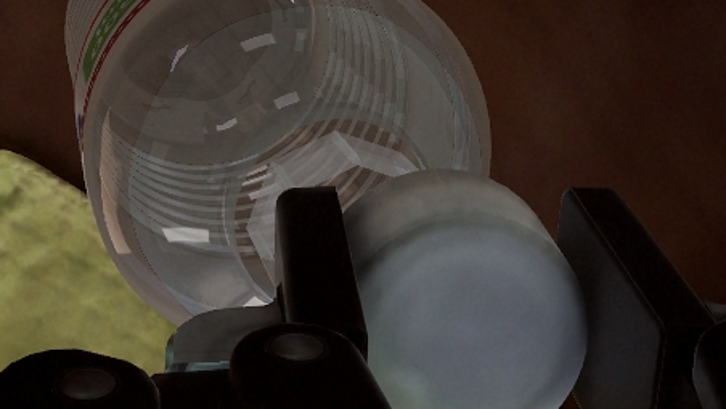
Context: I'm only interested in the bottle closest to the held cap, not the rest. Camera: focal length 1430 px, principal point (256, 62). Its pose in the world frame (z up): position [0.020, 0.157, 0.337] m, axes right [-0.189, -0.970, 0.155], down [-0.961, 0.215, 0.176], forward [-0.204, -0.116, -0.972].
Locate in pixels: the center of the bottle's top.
(360, 249)
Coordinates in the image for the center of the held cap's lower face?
(434, 285)
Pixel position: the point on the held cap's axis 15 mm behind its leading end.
(458, 334)
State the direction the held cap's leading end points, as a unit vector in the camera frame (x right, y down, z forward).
[-0.05, -0.22, 0.97]
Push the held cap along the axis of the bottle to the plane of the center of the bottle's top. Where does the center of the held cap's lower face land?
(420, 268)
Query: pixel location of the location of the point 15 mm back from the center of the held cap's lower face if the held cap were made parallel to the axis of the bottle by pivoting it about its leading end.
(472, 329)
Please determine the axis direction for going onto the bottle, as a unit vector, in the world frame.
[0.00, 0.00, -1.00]
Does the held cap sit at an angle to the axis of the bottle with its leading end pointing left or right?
Right
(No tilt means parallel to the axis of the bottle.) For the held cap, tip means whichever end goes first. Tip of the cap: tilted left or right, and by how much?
Right by 6°
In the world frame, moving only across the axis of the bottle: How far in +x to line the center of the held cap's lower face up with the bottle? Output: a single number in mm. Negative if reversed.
4.4
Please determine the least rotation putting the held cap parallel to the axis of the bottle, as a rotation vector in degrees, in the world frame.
[6, 1, 0]
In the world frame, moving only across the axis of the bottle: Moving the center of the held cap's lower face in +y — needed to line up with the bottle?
Yes
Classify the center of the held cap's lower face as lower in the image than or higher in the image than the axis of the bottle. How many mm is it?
Lower, 2.9 mm
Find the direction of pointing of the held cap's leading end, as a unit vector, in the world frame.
[0.02, -0.11, -0.99]
